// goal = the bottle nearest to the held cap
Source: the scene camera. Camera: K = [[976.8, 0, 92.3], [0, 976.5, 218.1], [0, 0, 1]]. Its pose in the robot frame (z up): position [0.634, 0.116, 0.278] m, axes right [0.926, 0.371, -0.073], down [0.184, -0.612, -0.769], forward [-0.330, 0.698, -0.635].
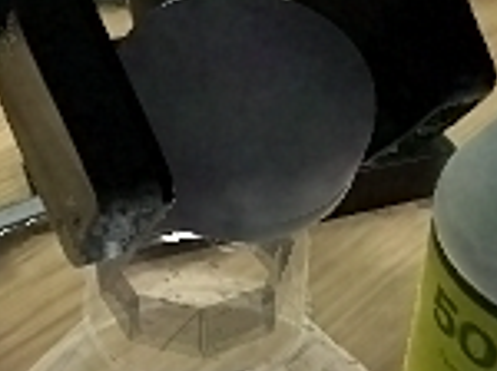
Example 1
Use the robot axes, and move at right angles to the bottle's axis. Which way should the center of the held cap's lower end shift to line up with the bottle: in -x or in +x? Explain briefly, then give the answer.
Move right ≈ -3.7 mm, along [0.96, 0.28, 0.00]
Move away from the camera ≈ -5.7 mm, along [-0.28, 0.96, 0.00]
x: -3.7 × 0.96 + -5.7 × -0.28 = -2.0 mm
=> -x
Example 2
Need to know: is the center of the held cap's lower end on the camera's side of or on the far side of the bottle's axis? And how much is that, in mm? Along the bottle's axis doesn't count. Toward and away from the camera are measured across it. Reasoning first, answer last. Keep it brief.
Lower end at (230, 136), bottle at (194, 247)
Gap along the axis ≈ 10.5 mm
Pushed straight on, it lands at (228, 213)
Its miss has a component of 33.7 px away from the camera
Scale that way ≈ 5.94 px/mm
Offset = 33.7 / 5.94 = 5.7 mm
=> far side, 5.7 mm
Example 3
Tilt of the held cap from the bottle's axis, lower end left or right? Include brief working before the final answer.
Lower end at (230, 136)
10 mm back along its center line: (247, 73)
If it were straight, that would be at (231, 52)
The difference has a component of 14.9 px right
At about 10.44 px/mm, that's 14.9 / 10.44 = 1.4 mm
Its top leans asin(1.4 / 10) = 8° that way, so its lower end points left
=> left
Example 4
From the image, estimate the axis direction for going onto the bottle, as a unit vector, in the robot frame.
[0.00, 0.00, -1.00]
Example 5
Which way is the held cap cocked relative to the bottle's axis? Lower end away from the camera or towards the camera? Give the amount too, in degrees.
away, 18°
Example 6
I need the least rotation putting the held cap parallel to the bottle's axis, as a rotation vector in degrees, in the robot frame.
[-15, -13, 0]
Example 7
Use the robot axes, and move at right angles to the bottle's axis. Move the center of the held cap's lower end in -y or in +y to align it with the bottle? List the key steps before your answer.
Move right ≈ -3.7 mm, along [0.96, 0.28, 0.00]
Move away from the camera ≈ -5.7 mm, along [-0.28, 0.96, 0.00]
y: -3.7 × 0.28 + -5.7 × 0.96 = -6.5 mm
=> -y
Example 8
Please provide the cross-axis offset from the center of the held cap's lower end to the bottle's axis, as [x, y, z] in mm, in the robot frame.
[-1.9, -6.5, 0.0]
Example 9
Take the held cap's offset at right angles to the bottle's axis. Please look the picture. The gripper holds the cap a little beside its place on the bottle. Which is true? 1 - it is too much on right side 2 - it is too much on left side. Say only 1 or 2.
1
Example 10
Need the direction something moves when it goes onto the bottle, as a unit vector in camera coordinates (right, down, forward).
[0.07, 0.77, 0.63]
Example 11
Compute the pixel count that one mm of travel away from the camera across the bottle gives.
6.2
